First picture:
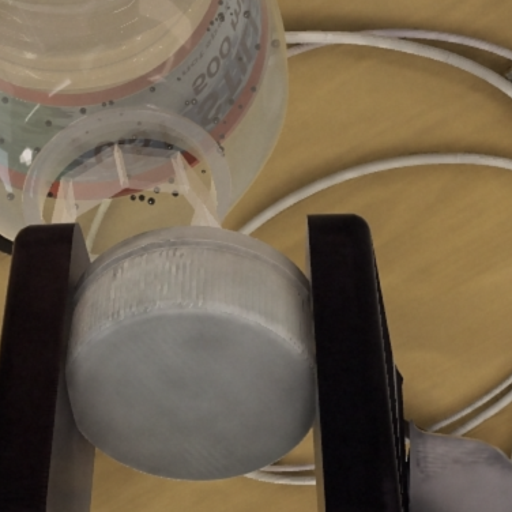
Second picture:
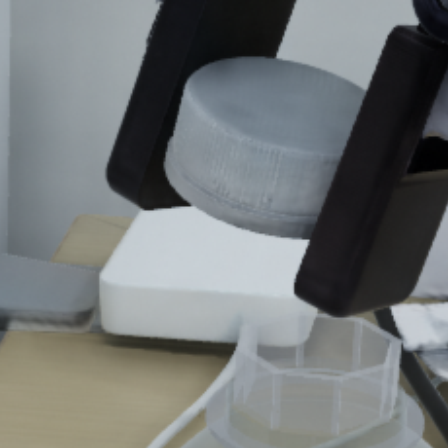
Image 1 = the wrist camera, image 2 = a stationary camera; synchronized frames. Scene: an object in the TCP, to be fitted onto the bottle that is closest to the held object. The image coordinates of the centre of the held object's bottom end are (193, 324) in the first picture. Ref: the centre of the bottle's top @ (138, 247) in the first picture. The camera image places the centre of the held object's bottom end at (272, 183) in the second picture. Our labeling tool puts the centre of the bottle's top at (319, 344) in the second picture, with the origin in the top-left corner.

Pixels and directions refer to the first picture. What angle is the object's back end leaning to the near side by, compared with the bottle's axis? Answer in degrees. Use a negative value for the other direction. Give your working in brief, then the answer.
Leading end at (193, 324)
10 mm back along its center line: (190, 387)
If it were straight, that would be at (210, 387)
The difference has a component of 3.2 px to the near side
At about 6.32 px/mm, that's 3.2 / 6.32 = 0.5 mm
Its back end leans asin(0.5 / 10) = 3° that way, so its leading end points to the far side
Answer: +3
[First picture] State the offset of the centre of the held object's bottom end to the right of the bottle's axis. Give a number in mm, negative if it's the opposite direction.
+4.5
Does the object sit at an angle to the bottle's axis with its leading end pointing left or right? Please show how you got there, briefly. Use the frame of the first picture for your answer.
Leading end at (193, 324)
10 mm back along its center line: (190, 387)
If it were straight, that would be at (210, 387)
The difference has a component of 19.2 px left
At about 9.39 px/mm, that's 19.2 / 9.39 = 2.0 mm
Its back end leans asin(2.0 / 10) = 12° that way, so its leading end points right
Answer: Right
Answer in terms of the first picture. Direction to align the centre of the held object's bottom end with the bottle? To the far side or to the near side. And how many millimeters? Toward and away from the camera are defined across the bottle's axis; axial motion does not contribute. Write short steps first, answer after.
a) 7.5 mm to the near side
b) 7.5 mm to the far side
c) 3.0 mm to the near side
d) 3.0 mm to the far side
The first picture: leading end at (193, 324), bottle at (138, 247)
The second picture: leading end at (272, 183), bottle at (319, 344)
Let g be the gap along the axis, d the offset away from the first picture's camera, and s the offset to the right in the first picture
s ≈ 4.5 mm
In the first picture it looks 10.0 mm out along the axis: 0.64 g + 0.77 d - 0.02 s = 10.0
In the second picture it looks 20.7 mm out along the axis: 0.91 g + 0.36 d + 0.19 s = 20.7
Solving: g = 24.8 mm, d = -7.5 mm
Answer: b
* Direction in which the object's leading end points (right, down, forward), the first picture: [0.10, -0.63, 0.77]
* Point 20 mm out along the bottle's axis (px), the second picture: (328, 209)
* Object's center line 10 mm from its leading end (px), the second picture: (287, 116)
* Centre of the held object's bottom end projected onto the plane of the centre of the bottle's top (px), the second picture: (264, 355)
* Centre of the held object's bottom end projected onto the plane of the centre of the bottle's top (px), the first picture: (159, 197)
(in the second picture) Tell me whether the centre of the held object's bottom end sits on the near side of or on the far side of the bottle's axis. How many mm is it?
4.4 mm to the near side
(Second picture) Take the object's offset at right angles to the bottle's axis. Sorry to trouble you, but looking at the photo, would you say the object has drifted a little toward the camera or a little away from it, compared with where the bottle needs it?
toward
